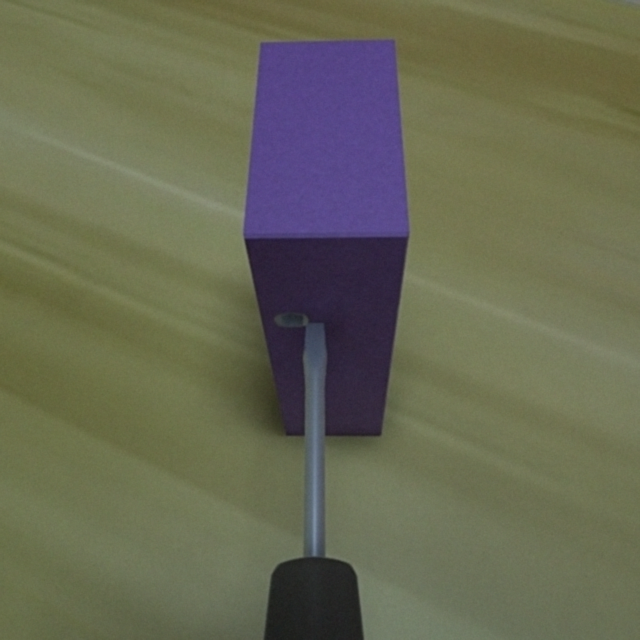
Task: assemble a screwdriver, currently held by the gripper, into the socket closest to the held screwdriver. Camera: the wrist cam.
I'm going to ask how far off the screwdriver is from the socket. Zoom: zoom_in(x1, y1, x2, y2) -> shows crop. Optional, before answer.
zoom_in(170, 240, 430, 500)
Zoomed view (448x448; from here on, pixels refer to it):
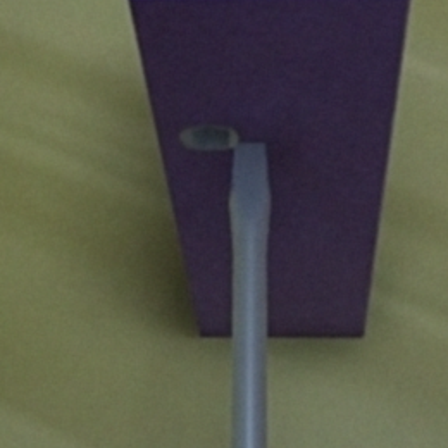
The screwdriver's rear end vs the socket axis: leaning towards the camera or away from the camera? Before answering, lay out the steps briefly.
Leading end at (250, 144)
20 mm back along its center line: (249, 303)
If it were straight, that would be at (247, 312)
The difference has a component of 7.8 px towards the camera
At about 3.75 px/mm, that's 7.8 / 3.75 = 2.1 mm
Its rear end leans asin(2.1 / 20) = 6° that way, so its leading end points away from the camera
Answer: Towards
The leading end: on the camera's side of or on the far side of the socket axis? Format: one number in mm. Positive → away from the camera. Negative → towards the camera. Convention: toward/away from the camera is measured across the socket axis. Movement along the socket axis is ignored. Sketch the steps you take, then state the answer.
Leading end at (250, 144), socket at (209, 138)
Gap along the axis ≈ 2.3 mm
Pushed straight in, it lands at (250, 127)
Its miss has a component of 12.3 px towards the camera
Scale that way ≈ 4.53 px/mm
Offset = 12.3 / 4.53 = 2.7 mm
Answer: -2.7
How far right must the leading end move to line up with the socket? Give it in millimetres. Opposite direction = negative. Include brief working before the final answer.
Leading end at (250, 144), socket at (209, 138)
Gap along the axis ≈ 2.3 mm
Pushed straight in, it lands at (250, 127)
Its miss has a component of 41.1 px right
Scale that way ≈ 8.75 px/mm
Offset = 41.1 / 8.75 = 4.7 mm
Answer: -4.7
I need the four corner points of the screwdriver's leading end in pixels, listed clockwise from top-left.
(233, 142), (266, 141), (266, 147), (234, 147)
